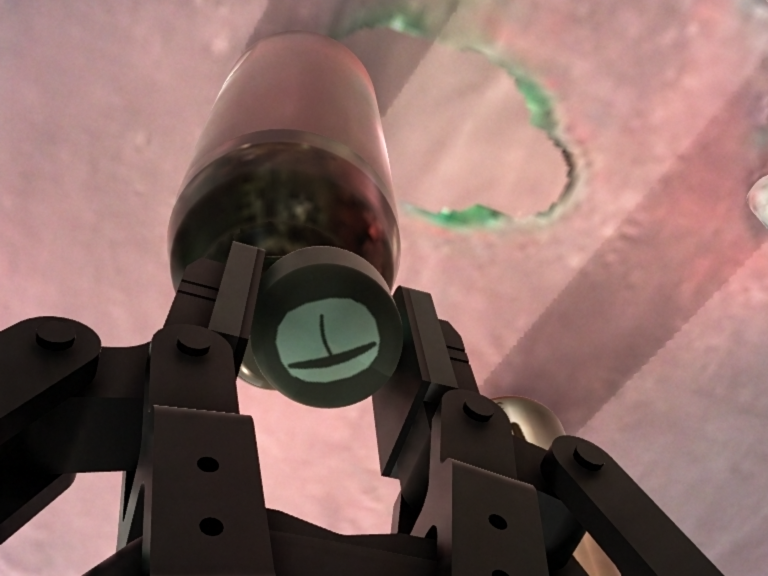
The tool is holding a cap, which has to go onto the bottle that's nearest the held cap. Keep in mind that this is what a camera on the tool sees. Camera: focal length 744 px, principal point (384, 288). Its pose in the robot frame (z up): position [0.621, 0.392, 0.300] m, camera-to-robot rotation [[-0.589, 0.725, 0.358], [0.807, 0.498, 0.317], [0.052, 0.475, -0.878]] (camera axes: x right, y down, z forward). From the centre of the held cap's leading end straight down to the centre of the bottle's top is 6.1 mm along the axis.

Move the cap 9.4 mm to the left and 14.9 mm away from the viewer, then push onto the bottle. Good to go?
No. Swing the cap's back end 3° to the left and 11° away from the viewer, pivoting on its leading end. Then make that move, and push it straight on.
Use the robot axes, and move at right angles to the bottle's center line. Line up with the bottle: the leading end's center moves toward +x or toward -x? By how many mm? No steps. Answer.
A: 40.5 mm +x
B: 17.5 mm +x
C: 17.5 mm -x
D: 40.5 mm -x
B
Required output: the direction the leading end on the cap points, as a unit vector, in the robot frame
[0.19, 0.04, -0.98]
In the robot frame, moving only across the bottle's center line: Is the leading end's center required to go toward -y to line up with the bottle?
yes
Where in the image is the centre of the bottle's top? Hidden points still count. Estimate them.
(274, 353)
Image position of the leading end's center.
(323, 313)
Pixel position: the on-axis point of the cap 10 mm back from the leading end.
(325, 331)
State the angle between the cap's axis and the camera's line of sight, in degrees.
20
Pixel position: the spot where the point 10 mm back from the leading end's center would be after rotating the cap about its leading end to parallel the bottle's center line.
(322, 339)
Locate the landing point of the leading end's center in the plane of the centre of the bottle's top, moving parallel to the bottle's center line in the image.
(323, 298)
